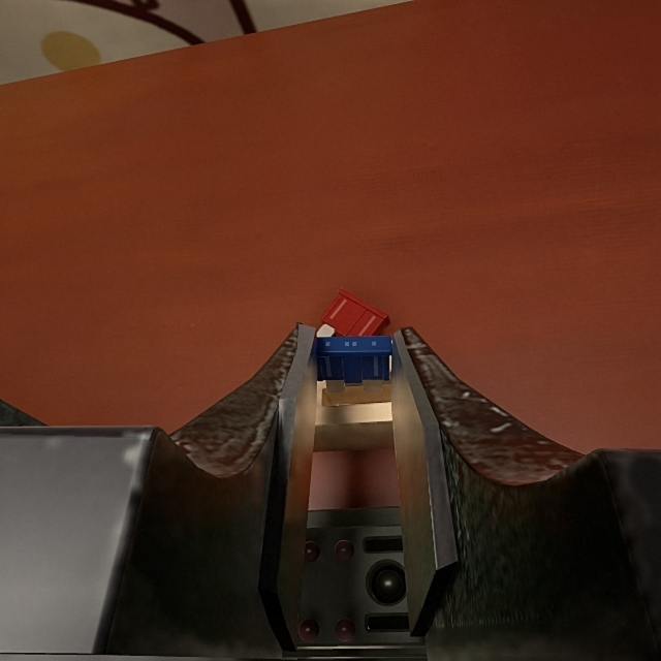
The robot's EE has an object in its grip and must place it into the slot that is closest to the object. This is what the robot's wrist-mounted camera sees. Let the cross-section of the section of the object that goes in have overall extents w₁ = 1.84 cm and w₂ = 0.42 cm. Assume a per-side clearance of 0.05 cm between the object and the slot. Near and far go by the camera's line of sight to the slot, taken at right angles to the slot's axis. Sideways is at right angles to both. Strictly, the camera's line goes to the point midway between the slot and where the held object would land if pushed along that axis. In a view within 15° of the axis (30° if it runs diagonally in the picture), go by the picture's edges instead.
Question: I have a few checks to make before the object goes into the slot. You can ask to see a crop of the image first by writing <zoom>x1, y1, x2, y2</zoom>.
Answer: <zoom>290, 280, 440, 430</zoom>
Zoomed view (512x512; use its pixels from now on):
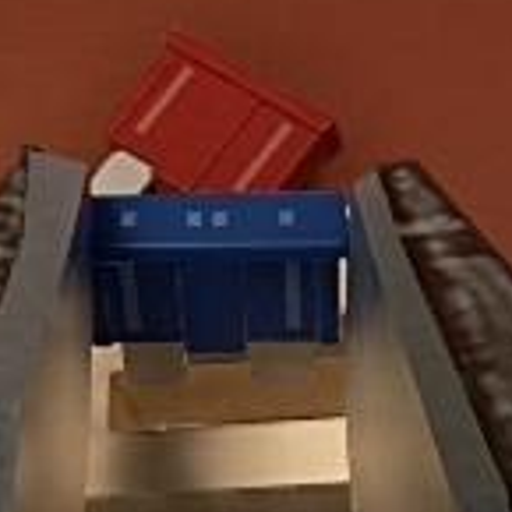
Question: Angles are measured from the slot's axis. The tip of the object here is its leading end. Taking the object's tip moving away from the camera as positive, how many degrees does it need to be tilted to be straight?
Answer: 8°
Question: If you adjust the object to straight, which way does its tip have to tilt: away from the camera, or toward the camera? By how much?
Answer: Away from the camera, 8 degrees
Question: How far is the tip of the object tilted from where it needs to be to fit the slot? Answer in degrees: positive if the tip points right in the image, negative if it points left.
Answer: -11°
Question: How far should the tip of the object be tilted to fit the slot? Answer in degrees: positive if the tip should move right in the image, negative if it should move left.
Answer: +11°
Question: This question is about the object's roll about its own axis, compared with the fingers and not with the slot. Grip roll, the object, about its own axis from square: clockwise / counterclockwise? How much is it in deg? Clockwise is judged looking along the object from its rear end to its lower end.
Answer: 1° clockwise
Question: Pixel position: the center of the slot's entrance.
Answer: [230, 393]
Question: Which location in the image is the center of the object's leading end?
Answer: [220, 382]
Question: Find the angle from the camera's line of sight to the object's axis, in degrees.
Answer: 35
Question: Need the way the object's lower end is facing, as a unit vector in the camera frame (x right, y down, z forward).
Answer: [0.07, 0.65, 0.76]
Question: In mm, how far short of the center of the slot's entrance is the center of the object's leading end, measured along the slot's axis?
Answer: 2.3 mm
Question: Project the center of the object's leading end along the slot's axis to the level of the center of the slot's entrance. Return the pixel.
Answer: [225, 393]
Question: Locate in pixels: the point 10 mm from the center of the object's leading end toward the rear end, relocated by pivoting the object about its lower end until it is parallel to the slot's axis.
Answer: [195, 328]
